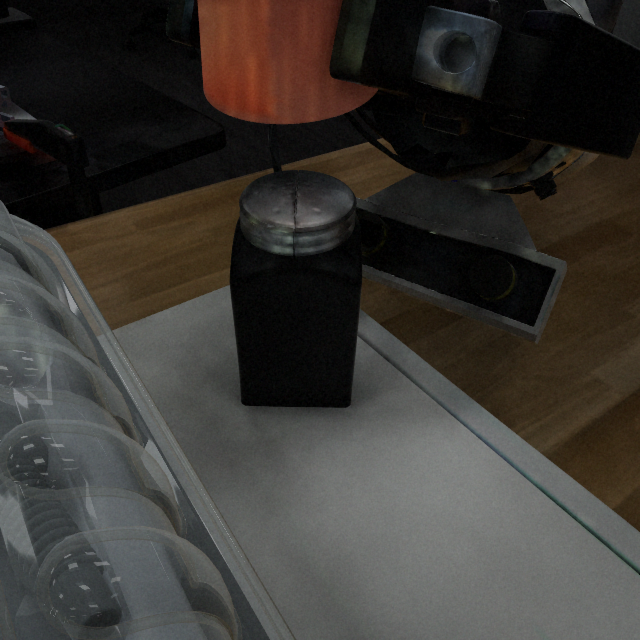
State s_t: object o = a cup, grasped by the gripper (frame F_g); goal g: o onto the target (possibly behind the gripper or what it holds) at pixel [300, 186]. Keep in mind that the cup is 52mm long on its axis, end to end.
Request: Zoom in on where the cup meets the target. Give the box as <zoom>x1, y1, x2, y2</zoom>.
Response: <zoom>120, 0, 490, 370</zoom>
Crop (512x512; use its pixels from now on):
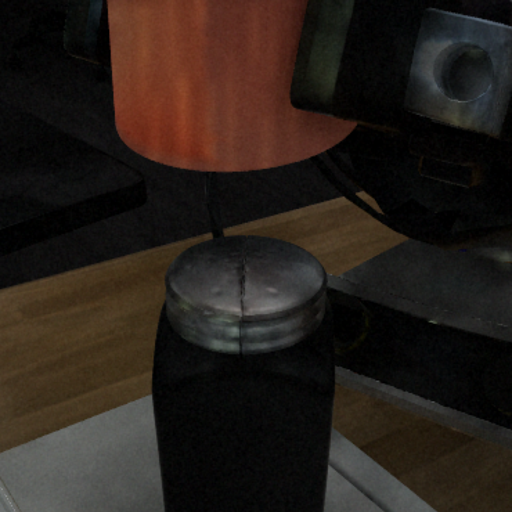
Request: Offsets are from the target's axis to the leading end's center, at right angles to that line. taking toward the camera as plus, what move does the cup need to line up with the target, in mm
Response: -3.1 mm
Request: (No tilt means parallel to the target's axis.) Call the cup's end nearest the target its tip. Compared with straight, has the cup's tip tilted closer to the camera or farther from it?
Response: Farther from the camera.
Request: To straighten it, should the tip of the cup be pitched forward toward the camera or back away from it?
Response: The tip should be pitched forward toward the camera.
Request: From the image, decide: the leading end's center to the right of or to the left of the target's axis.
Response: Left
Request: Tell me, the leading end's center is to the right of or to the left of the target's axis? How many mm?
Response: Left, 2.3 mm
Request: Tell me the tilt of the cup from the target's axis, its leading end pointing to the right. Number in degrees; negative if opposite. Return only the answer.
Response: 4
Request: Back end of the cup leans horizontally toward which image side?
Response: Left
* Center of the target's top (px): (250, 258)
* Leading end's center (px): (238, 114)
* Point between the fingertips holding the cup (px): (191, 0)
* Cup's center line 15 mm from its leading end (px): (233, 17)
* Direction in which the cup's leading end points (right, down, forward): [0.03, 0.70, 0.71]
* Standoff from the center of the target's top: 27.6 mm
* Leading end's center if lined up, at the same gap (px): (253, 108)
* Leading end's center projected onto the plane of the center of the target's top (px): (237, 265)
